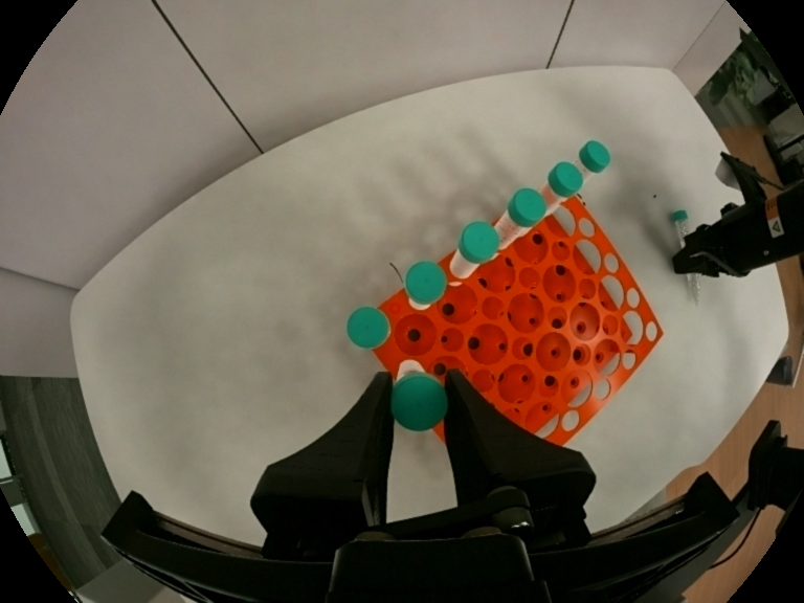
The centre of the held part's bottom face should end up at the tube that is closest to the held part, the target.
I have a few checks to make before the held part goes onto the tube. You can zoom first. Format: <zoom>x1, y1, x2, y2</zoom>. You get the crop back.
<zoom>350, 320, 460, 430</zoom>
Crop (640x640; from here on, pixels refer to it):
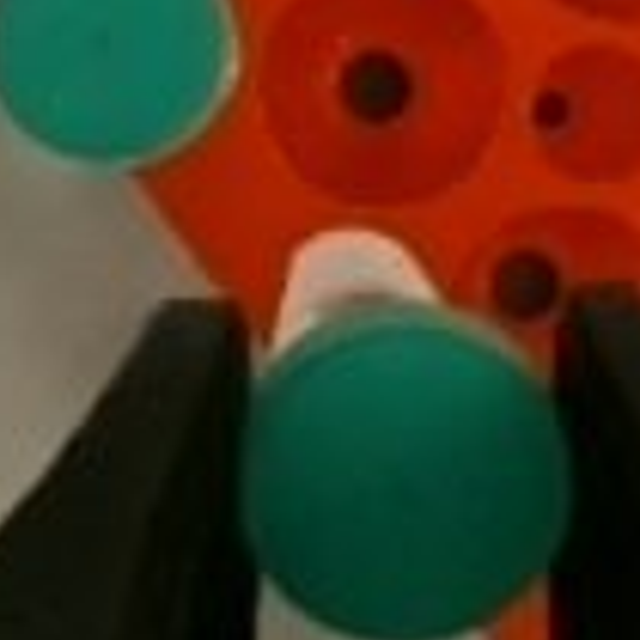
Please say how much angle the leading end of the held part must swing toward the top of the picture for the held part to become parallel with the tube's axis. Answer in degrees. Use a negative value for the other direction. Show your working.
Leading end at (401, 457)
10 mm back along its center line: (405, 490)
If it were straight, that would be at (406, 490)
The difference has a component of 0.8 px toward the bottom of the picture
At about 16.0 px/mm, that's 0.8 / 16.0 = 0.0 mm
Its rear end leans asin(0.0 / 10) = 0° that way
=> 0
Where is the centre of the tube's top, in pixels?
(369, 382)
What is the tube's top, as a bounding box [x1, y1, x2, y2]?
[267, 281, 471, 481]
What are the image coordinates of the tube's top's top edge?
(369, 280)
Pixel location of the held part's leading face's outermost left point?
(238, 456)
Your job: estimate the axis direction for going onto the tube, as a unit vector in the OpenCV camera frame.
[0.02, 0.12, 0.99]
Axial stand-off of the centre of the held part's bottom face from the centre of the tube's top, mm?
Can't tell exactly from nearly end-on: about 26 to 42 mm. A look from the side would settle it.
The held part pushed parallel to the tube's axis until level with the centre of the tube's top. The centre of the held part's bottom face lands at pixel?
(390, 382)
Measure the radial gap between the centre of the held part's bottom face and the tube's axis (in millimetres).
1.7
